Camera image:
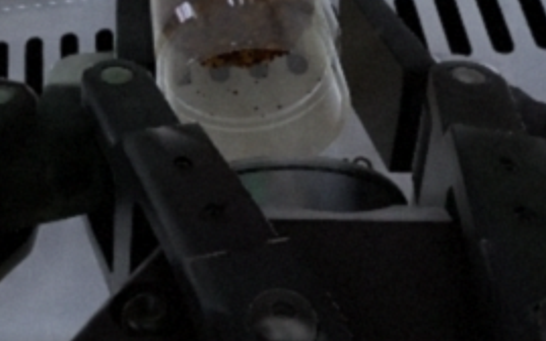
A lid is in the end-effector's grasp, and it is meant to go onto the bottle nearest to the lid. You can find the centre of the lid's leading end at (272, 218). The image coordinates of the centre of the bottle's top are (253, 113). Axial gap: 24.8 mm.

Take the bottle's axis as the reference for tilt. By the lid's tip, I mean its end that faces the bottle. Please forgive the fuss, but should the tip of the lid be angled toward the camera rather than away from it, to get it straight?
No
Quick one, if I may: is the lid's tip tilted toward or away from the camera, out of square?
Toward
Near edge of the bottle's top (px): (240, 42)
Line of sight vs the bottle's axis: 47 degrees
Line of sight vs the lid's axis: 65 degrees
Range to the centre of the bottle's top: 16.6 cm
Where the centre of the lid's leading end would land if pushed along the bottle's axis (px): (253, 113)
